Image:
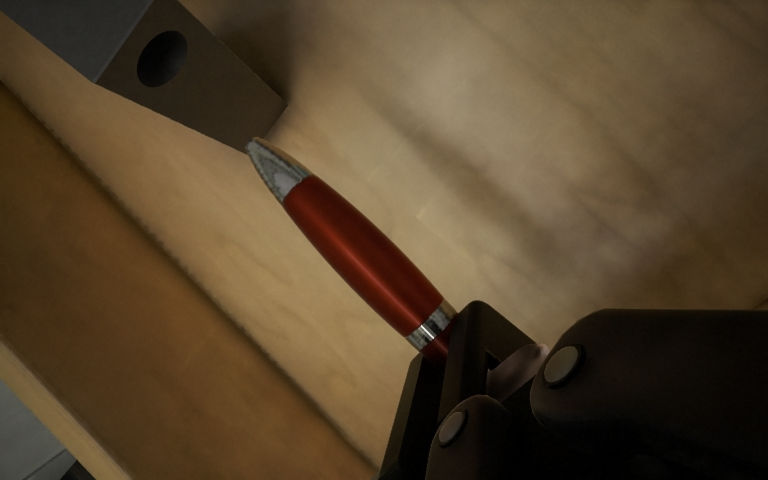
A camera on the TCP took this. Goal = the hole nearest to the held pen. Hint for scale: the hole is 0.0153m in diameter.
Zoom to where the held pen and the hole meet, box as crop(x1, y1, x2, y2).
crop(0, 0, 470, 470)
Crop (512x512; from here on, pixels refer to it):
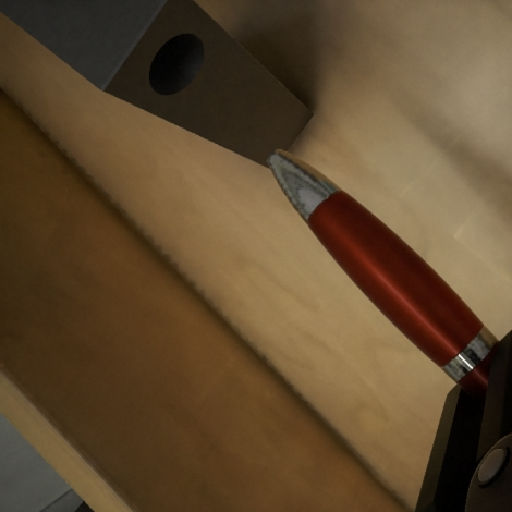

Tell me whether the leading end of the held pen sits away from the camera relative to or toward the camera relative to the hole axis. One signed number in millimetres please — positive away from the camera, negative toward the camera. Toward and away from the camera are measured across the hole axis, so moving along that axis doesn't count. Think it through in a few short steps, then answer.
Leading end at (273, 155), hole at (177, 65)
Gap along the axis ≈ 32.9 mm
Pushed straight in, it lands at (149, 59)
Its miss has a component of 25.4 px toward the camera
Scale that way ≈ 3.16 px/mm
Offset = 25.4 / 3.16 = 8.0 mm
=> -8.0

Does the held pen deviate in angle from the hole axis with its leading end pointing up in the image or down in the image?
up

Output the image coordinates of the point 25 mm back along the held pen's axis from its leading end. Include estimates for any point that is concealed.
(360, 244)

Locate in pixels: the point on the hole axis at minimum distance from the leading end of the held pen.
(293, 154)
